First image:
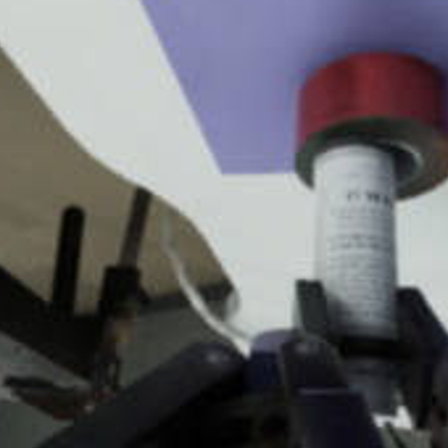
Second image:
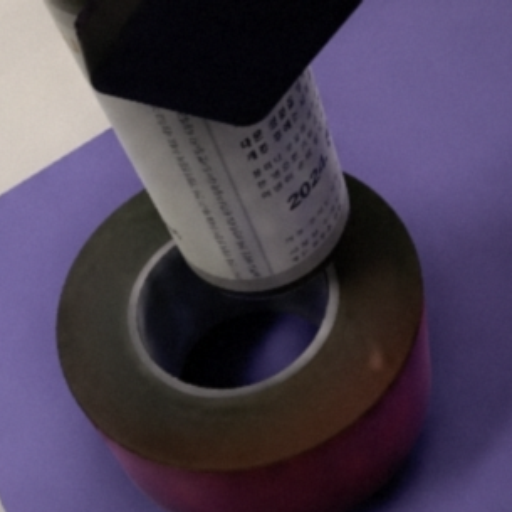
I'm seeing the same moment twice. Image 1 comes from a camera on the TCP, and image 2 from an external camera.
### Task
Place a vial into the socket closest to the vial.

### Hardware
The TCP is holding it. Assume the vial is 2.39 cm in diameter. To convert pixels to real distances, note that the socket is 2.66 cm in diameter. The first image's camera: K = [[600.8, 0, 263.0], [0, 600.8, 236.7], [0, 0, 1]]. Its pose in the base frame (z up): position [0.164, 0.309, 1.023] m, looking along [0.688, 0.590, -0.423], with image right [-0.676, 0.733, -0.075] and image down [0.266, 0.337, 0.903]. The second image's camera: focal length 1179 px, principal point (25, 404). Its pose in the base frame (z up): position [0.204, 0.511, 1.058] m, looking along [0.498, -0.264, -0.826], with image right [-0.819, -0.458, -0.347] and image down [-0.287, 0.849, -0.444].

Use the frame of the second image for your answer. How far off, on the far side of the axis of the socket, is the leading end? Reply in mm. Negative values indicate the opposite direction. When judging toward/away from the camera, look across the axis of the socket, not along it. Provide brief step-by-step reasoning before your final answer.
The second image: leading end at (266, 229), socket at (229, 302)
The first image: leading end at (353, 155), socket at (374, 166)
Let g be the gap along the axis, d the offset away from the second image's camera, and s the offset to the right in the second image
s ≈ 8.1 mm
In the second image it looks 7.6 mm out along the axis: 0.55 g + 0.83 d - 0.04 s = 7.6
In the first image it looks -3.6 mm out along the axis: 0.85 g - 0.11 d - 0.52 s = -3.6
Solving: g = 1.8 mm, d = 8.4 mm
Final answer: 8.4

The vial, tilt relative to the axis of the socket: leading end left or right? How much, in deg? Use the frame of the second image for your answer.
right, 3 degrees

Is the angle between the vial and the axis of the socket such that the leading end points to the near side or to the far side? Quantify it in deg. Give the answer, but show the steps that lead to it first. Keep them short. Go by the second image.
Leading end at (266, 229)
20 mm back along its center line: (232, 147)
If it were straight, that would be at (238, 140)
The difference has a component of 3.8 px to the near side
At about 6.05 px/mm, that's 3.8 / 6.05 = 0.6 mm
Its rear end leans asin(0.6 / 20) = 2° that way, so its leading end points to the far side
Final answer: far side, 2 degrees

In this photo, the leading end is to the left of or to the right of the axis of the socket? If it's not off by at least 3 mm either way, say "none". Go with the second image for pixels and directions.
right
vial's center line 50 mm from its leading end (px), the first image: (355, 312)
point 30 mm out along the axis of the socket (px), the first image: (374, 251)
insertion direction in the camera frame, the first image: [0.08, -0.90, 0.42]
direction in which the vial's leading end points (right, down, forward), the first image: [0.05, -0.93, 0.37]
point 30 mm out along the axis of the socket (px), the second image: (178, 172)
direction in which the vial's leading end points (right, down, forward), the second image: [0.39, 0.40, 0.83]
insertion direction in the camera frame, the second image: [0.35, 0.44, 0.83]
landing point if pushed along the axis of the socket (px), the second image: (268, 236)
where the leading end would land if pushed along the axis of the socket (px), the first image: (353, 150)

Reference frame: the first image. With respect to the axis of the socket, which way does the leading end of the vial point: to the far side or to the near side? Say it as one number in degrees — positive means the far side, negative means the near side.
-3

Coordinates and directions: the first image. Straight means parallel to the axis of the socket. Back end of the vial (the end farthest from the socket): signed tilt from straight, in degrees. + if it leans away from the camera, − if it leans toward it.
3°

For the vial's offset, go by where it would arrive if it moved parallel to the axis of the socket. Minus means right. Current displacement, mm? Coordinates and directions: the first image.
6.6 mm

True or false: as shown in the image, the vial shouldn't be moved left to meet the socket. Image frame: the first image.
True
